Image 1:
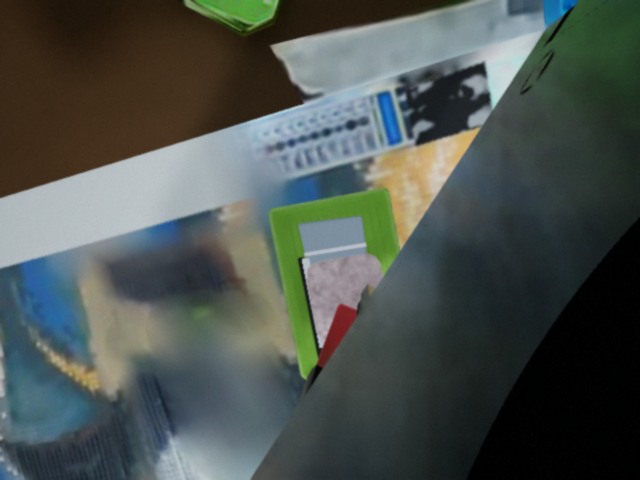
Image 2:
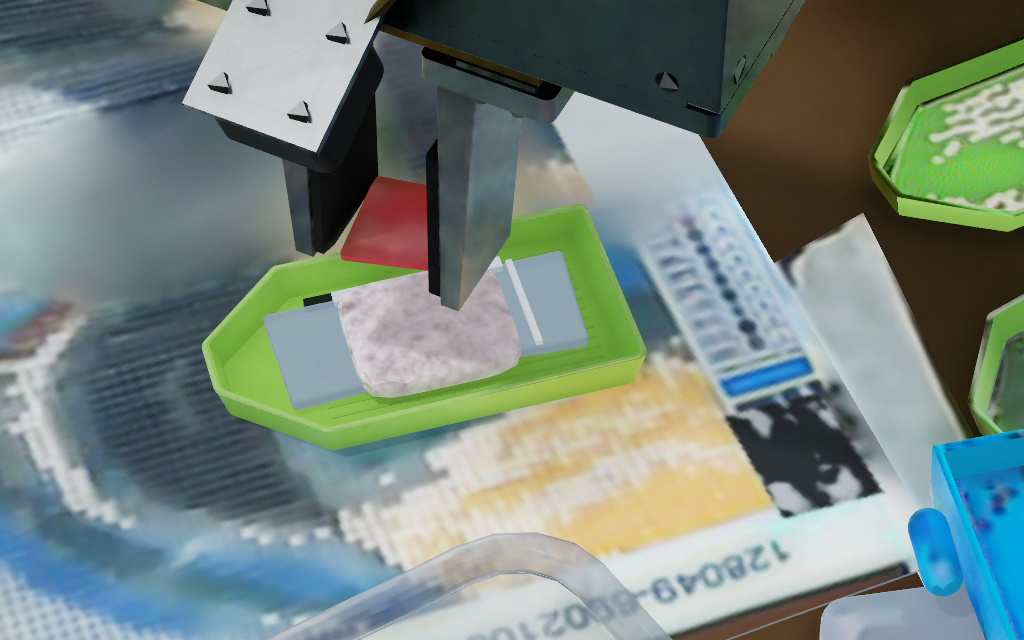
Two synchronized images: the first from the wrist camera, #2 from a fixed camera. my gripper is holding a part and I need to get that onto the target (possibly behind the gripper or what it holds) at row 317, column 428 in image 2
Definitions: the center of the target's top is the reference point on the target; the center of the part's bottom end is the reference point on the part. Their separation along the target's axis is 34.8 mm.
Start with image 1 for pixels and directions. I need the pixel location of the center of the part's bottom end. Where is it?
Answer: (362, 347)
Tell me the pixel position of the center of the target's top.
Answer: (347, 303)
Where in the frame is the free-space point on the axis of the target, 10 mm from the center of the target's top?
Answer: (345, 311)
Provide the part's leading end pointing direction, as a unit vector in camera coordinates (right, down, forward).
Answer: [0.14, -0.15, 0.98]
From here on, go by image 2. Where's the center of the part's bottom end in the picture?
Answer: (409, 230)
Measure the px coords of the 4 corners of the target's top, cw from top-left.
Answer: (339, 286), (484, 256), (519, 348), (370, 380)
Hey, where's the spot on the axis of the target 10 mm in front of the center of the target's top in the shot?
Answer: (426, 285)
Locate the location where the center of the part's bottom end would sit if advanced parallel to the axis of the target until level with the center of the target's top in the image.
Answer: (416, 343)
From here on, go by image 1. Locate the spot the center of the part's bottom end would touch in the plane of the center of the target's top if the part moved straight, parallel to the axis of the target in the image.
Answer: (366, 311)
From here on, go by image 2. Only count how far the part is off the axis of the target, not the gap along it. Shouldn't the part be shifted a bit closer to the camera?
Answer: No
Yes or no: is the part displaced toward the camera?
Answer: Yes
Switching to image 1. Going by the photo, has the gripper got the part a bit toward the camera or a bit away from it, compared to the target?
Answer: A bit away from the camera, 1.9 mm.
